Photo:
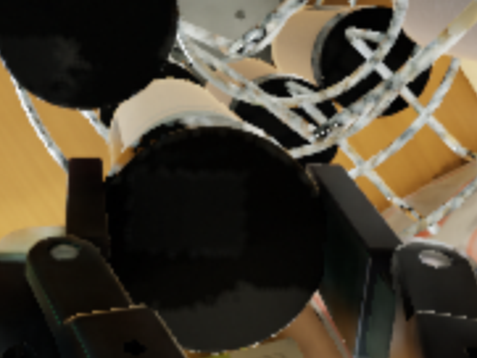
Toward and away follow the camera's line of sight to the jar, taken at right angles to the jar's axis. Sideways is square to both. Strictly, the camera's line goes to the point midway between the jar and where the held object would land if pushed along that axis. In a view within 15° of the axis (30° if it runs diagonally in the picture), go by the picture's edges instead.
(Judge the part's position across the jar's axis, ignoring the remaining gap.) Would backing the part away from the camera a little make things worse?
No
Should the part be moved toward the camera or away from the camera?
away from the camera
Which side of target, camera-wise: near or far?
Near.
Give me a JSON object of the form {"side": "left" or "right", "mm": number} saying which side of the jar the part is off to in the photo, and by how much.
{"side": "left", "mm": 2}
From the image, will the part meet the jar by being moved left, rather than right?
No
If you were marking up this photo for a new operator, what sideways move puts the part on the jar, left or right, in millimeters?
Right, 2 mm
